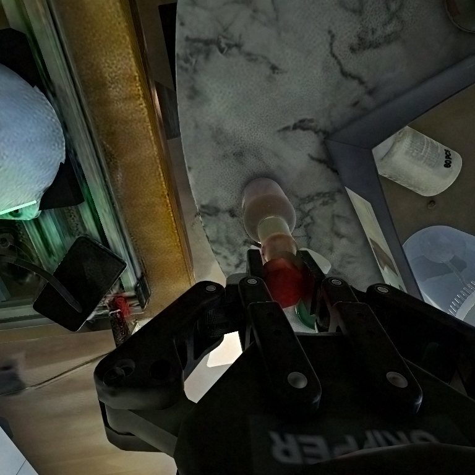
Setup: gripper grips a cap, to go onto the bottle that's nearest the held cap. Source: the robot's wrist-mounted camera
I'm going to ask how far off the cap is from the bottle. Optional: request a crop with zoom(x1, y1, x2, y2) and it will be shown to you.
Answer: zoom(210, 220, 310, 320)
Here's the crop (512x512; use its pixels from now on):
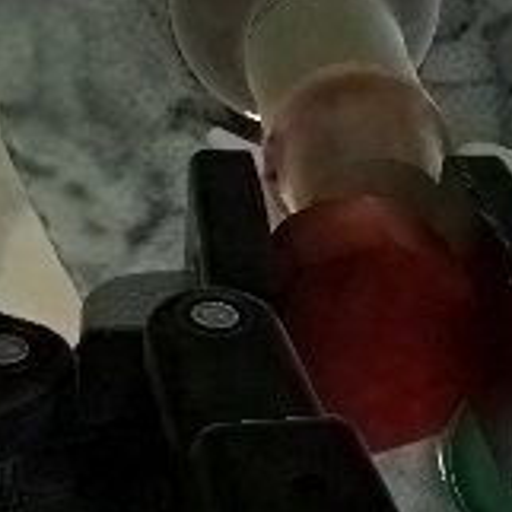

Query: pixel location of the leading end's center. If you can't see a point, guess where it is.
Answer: (349,295)

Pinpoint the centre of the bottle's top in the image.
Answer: (378,223)

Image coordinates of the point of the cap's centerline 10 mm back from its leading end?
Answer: (365,335)

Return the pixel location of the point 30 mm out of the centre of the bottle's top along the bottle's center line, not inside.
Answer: (421,355)

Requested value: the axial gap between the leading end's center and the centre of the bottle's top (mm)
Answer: 18 mm

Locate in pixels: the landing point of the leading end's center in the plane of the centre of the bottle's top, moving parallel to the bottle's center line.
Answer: (330,220)

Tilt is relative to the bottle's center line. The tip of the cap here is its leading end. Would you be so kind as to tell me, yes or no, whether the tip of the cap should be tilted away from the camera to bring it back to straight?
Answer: No

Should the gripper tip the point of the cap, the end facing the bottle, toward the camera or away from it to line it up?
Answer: Toward the camera

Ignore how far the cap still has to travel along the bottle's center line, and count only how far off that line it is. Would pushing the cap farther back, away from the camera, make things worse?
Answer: No

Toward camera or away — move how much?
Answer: 2 mm away from the camera.
